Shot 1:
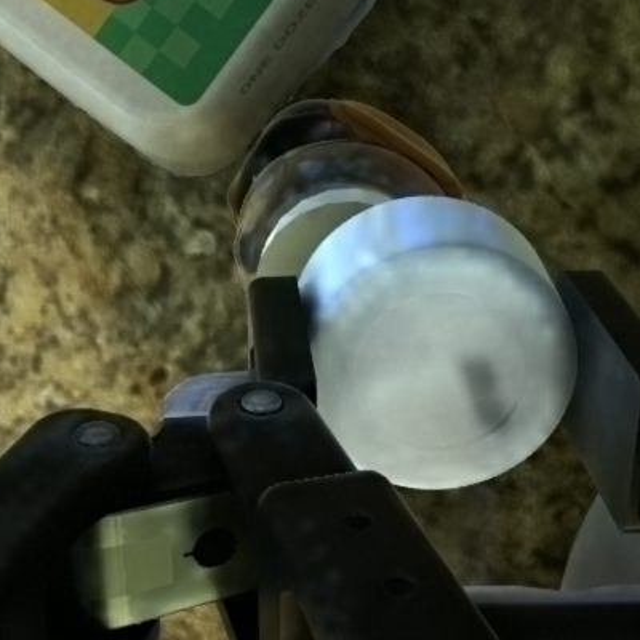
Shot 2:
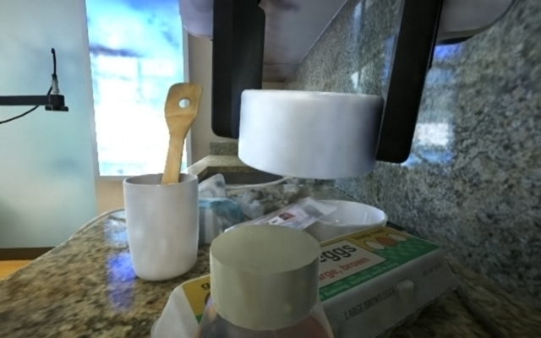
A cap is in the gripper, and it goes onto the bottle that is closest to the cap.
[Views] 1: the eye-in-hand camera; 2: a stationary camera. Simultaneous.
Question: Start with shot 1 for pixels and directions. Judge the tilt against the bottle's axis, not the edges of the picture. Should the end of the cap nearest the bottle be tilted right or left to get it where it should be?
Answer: right
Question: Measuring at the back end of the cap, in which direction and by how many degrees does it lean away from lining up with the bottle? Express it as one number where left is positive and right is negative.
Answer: -5.1°
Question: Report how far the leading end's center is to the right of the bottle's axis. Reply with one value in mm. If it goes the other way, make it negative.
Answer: 11.5
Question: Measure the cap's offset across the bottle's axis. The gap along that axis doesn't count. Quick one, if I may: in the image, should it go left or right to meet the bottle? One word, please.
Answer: left
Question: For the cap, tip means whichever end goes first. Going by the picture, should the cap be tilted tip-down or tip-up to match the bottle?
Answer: tip-down
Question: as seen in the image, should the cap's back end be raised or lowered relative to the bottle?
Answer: it should be raised.
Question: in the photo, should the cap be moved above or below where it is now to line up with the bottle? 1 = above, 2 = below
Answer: 2
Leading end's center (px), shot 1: x=420, y=318
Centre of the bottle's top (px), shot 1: x=347, y=295
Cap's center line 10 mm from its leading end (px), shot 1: x=430, y=346
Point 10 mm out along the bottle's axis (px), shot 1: x=347, y=309
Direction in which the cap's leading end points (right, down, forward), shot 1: [0.02, -0.32, 0.95]
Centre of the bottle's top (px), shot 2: x=265, y=243
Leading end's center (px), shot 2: x=305, y=156
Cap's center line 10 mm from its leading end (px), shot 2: x=308, y=123
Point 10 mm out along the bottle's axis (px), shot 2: x=265, y=213
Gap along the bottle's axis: 28.7 mm
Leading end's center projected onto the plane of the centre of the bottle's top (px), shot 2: x=302, y=244
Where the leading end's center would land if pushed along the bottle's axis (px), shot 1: x=411, y=277
